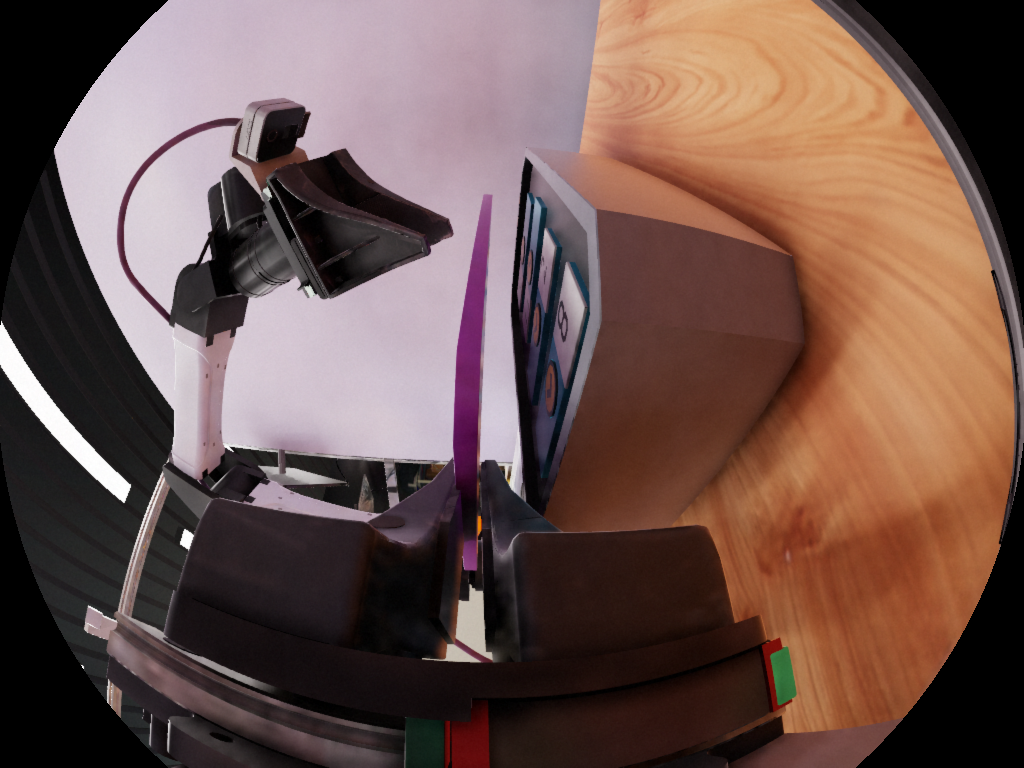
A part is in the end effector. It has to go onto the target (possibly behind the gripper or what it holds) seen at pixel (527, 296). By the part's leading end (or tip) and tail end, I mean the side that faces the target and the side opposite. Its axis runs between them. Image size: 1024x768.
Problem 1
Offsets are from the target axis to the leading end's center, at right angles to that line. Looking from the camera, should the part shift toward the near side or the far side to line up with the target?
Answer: Near side
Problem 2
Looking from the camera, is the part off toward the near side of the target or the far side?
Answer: Far side
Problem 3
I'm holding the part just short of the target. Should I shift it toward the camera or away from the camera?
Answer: I should shift it toward the camera.
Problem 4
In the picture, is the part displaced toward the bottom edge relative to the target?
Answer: Yes
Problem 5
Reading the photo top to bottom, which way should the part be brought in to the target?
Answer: Toward the top
